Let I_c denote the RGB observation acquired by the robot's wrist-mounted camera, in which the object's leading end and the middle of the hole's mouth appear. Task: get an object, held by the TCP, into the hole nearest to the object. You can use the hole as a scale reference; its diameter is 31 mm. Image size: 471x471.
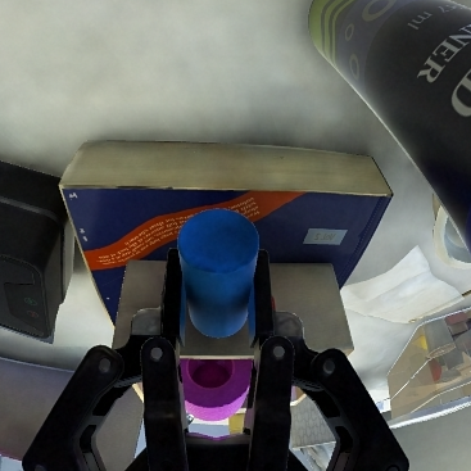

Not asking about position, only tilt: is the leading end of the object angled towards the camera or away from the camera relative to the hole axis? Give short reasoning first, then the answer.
Leading end at (218, 311)
50 mm back along its center line: (217, 253)
If it were straight, that would be at (219, 248)
The difference has a component of 5.3 px towards the camera
At about 2.05 px/mm, that's 5.3 / 2.05 = 2.6 mm
Its tail end leans asin(2.6 / 50) = 3° that way, so its leading end points away from the camera
Answer: Away
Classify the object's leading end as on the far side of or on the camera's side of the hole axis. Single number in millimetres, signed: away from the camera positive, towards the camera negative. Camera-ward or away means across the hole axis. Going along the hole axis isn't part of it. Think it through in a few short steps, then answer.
Leading end at (218, 311), hole at (210, 367)
Gap along the axis ≈ 73.6 mm
Pushed straight in, it lands at (218, 360)
Its miss has a component of 6.3 px away from the camera
Scale that way ≈ 1.33 px/mm
Offset = 6.3 / 1.33 = 4.7 mm
Answer: 4.7
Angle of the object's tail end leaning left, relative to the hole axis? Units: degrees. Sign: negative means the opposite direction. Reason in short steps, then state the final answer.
Leading end at (218, 311)
50 mm back along its center line: (217, 253)
If it were straight, that would be at (219, 248)
The difference has a component of 1.8 px left
At about 2.64 px/mm, that's 1.8 / 2.64 = 0.7 mm
Its tail end leans asin(0.7 / 50) = 1° that way, so its leading end points right
Answer: 1
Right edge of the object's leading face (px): (247, 310)
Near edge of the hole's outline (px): (210, 388)
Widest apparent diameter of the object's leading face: 58 px
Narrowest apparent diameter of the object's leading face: 52 px
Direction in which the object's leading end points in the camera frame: [-0.02, 0.66, 0.75]
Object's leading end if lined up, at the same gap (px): (208, 319)
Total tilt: 3 degrees
